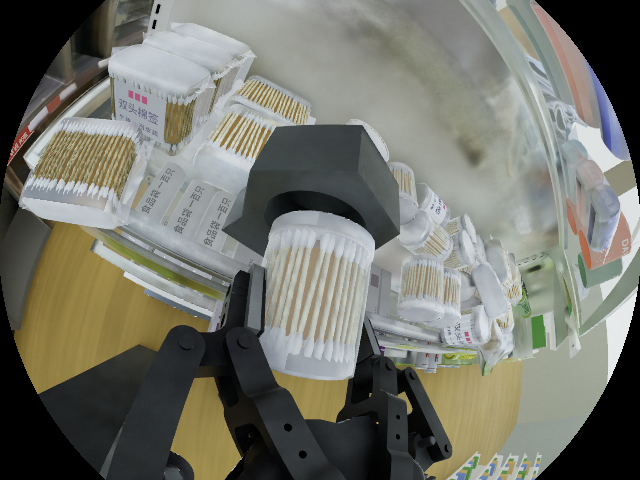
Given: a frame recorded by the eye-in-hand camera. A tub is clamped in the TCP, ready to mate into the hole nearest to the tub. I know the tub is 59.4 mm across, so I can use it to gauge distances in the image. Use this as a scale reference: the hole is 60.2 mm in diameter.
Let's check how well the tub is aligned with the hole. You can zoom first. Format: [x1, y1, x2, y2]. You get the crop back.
[150, 100, 450, 400]
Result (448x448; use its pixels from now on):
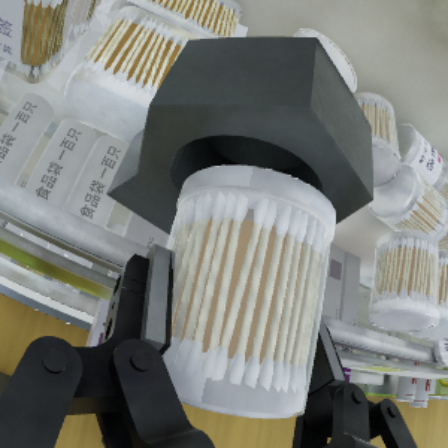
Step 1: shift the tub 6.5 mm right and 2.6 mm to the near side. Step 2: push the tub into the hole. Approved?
No. That move goes the wrong way. Swing the tub's tail end 4.5 degrees to the near side, pivoting on its leading end. Shift the tub 6.5 mm left and 2.6 mm to the near side. Then guide it straight in.
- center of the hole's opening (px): (244, 189)
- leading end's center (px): (258, 207)
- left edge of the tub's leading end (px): (183, 190)
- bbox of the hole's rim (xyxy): [169, 135, 323, 227]
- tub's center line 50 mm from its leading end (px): (229, 338)
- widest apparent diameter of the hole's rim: 157 px
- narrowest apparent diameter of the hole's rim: 87 px
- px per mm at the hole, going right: 2.6
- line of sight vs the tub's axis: 64.5 degrees
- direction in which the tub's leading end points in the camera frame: [0.19, -0.88, 0.42]
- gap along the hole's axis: 5.1 mm
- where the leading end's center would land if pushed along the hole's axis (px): (260, 196)
